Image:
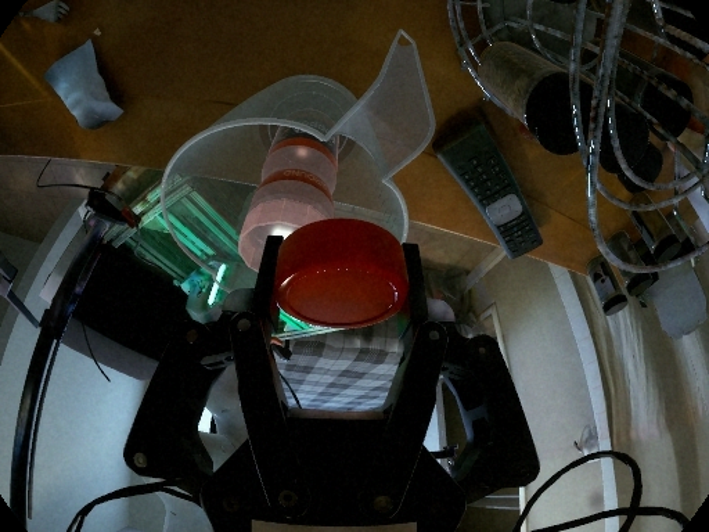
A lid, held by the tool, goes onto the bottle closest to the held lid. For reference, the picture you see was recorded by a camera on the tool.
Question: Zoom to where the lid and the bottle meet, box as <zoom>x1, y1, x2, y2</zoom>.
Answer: <zoom>220, 60, 550, 390</zoom>
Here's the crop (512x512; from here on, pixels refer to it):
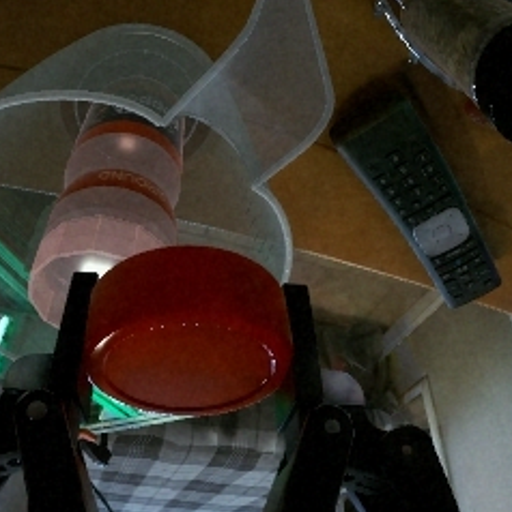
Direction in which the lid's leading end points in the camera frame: [-0.03, -0.80, 0.61]

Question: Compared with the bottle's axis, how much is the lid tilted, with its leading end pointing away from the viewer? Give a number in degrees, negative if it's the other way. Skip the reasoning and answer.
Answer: 1
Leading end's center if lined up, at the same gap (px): [91, 338]
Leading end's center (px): [187, 314]

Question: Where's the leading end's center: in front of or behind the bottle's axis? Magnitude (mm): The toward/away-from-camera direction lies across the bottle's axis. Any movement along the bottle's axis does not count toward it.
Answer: 18 mm in front

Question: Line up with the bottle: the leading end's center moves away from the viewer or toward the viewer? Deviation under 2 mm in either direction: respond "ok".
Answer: Away
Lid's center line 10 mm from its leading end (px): [187, 344]
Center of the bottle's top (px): [98, 302]
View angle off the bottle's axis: 52°
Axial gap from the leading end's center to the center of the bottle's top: 14 mm

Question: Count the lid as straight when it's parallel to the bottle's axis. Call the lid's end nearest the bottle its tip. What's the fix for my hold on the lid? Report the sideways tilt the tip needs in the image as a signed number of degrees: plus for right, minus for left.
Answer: 2°

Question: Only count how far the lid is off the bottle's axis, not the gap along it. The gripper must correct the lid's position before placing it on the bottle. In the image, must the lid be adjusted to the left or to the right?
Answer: To the left

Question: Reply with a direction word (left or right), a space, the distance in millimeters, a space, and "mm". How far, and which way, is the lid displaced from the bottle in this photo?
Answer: right 27 mm
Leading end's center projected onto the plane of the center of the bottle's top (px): [188, 276]
